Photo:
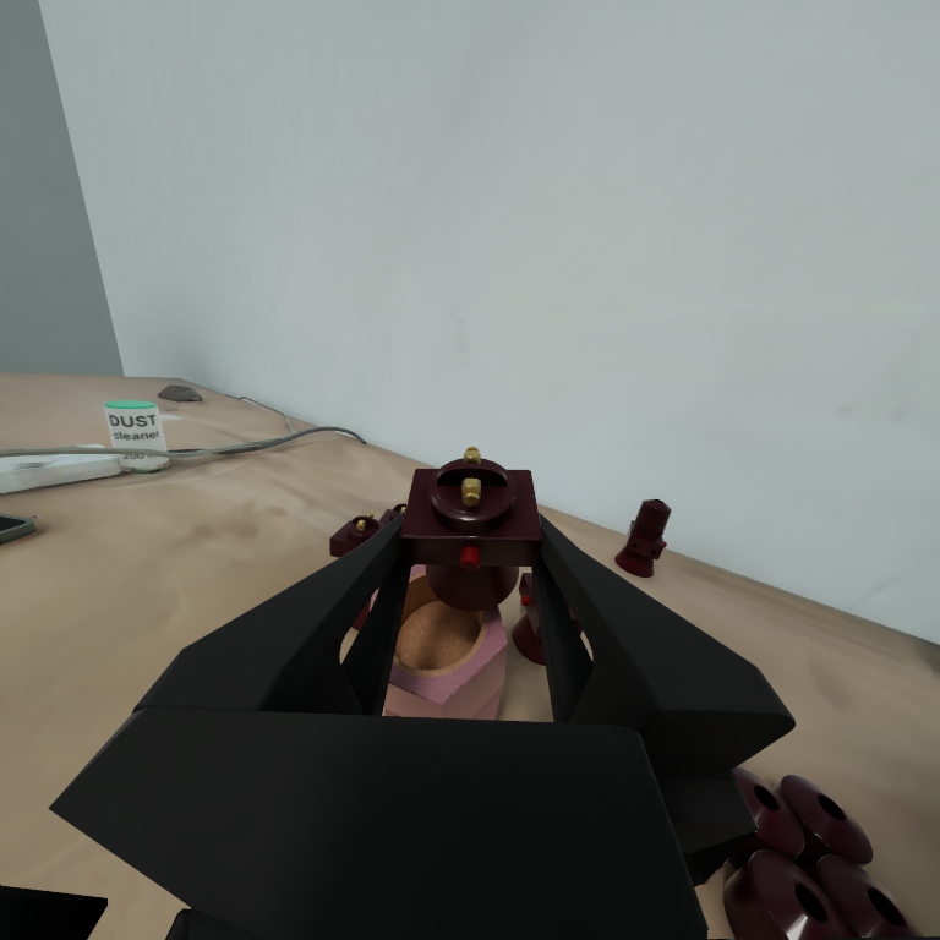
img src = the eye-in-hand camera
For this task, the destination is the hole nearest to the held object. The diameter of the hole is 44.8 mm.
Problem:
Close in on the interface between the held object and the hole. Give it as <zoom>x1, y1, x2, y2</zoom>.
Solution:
<zoom>280, 430, 600, 750</zoom>
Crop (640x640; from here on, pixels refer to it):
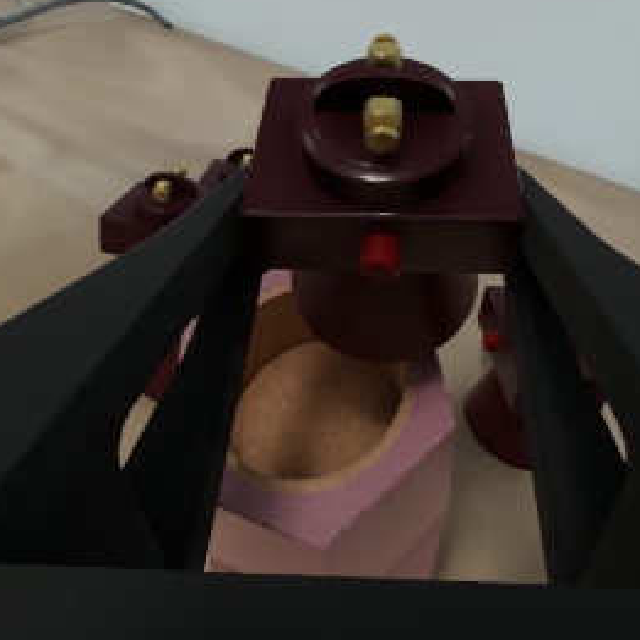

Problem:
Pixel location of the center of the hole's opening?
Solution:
(308, 370)

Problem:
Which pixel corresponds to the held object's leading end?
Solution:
(384, 268)

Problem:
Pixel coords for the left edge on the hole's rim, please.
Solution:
(209, 386)

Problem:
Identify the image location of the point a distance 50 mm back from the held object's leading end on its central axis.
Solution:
(383, 128)

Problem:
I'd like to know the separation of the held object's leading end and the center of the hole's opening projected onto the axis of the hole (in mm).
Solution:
15.7 mm

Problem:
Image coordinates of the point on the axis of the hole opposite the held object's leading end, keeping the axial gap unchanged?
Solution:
(301, 332)

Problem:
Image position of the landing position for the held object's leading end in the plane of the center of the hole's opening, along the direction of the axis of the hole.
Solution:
(386, 306)

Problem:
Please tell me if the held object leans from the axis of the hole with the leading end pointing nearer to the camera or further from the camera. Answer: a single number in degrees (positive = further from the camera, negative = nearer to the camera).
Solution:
7.9

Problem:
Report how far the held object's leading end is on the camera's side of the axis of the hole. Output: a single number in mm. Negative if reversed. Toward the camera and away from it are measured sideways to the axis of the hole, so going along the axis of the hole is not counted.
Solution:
-13.1

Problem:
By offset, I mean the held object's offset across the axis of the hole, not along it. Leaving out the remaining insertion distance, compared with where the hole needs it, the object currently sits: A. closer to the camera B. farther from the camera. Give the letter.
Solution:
B
